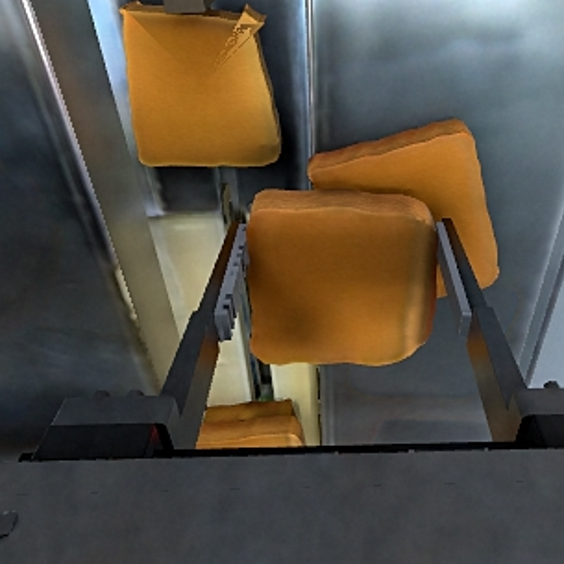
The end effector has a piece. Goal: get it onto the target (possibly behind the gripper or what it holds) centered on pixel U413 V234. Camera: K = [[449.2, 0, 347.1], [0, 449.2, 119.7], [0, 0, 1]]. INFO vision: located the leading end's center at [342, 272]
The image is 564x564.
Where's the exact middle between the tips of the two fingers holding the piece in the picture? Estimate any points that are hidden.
[341, 232]
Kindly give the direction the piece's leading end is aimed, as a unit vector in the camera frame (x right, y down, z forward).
[-0.02, -0.48, 0.88]
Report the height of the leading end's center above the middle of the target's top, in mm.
5.0
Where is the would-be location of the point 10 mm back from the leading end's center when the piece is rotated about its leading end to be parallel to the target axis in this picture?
[343, 290]
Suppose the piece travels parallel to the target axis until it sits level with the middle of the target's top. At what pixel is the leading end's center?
[341, 263]
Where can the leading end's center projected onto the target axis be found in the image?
[415, 242]
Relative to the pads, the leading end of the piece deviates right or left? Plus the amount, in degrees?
0.1 deg left
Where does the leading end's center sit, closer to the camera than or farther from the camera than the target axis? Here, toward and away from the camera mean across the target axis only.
farther
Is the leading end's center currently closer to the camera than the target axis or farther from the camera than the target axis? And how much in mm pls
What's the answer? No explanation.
11.1 mm farther
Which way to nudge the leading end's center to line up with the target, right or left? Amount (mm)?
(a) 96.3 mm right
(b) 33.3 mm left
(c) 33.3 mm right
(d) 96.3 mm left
c
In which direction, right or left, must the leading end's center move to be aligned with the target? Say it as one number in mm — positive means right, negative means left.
+33.3
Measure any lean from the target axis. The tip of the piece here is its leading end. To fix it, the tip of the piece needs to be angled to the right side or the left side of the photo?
It needs to be angled to the left side.
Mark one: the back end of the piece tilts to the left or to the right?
left
